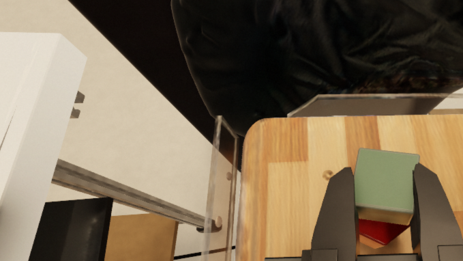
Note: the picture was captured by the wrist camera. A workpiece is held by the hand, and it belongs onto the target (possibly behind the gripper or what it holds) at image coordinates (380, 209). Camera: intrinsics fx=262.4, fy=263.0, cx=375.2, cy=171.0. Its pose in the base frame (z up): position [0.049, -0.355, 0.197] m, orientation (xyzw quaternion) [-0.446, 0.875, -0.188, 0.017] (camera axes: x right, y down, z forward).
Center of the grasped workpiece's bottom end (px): (384, 196)
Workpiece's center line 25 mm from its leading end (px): (384, 180)
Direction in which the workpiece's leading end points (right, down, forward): [0.04, 0.38, 0.92]
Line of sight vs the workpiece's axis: 17 degrees
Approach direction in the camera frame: [-0.14, 0.34, 0.93]
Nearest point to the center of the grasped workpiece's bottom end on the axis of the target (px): (385, 202)
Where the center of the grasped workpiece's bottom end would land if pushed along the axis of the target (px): (379, 203)
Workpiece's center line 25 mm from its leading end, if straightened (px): (394, 182)

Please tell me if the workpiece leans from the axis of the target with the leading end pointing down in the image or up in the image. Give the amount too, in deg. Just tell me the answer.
Down, 2 degrees

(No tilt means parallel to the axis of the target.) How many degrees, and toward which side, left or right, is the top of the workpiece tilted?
10 degrees, left

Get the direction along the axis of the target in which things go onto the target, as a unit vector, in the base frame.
[0.00, 0.00, -1.00]

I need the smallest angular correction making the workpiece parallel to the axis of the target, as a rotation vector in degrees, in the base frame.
[7, -8, 0]

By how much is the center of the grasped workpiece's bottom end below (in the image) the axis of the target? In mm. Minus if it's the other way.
-3.5

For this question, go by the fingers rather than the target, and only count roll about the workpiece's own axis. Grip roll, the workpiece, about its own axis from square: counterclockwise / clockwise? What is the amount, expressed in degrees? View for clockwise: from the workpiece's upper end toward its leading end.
Clockwise, 10 degrees
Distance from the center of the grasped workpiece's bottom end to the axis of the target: 3.5 mm
